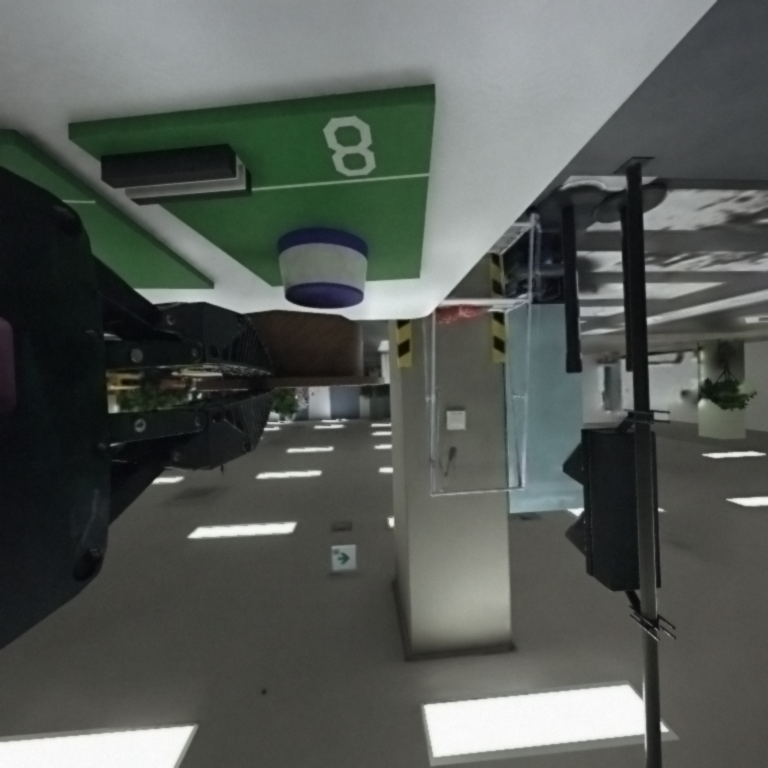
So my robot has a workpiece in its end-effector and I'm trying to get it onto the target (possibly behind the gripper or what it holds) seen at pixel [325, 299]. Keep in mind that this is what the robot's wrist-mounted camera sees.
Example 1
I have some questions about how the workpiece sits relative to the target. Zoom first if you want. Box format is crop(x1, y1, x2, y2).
crop(210, 230, 420, 440)
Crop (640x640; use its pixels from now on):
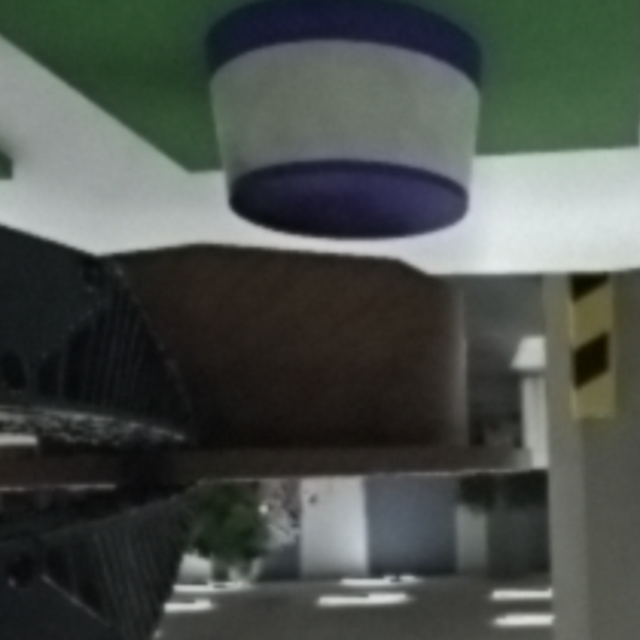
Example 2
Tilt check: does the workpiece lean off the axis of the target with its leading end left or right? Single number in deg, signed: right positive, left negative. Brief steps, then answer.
Leading end at (252, 293)
50 mm back along its center line: (259, 480)
If it were straight, that would be at (257, 480)
The difference has a component of 1.8 px right
At about 3.89 px/mm, that's 1.8 / 3.89 = 0.5 mm
Its tail end leans asin(0.5 / 50) = 1° that way, so its leading end points left
So: -1
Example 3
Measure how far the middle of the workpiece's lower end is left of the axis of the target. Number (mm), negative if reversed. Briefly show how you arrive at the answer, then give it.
Leading end at (252, 293), target at (350, 211)
Gap along the axis ≈ 17.3 mm
Pushed straight on, it lands at (250, 229)
Its miss has a component of 100.4 px left
Scale that way ≈ 3.95 px/mm
Offset = 100.4 / 3.95 = 25.4 mm
So: 25.4
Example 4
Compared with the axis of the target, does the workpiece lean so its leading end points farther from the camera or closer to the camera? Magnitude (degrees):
0 degrees
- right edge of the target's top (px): (467, 215)
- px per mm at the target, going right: 4.0
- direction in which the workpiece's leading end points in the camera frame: [-0.04, -1.00, 0.00]
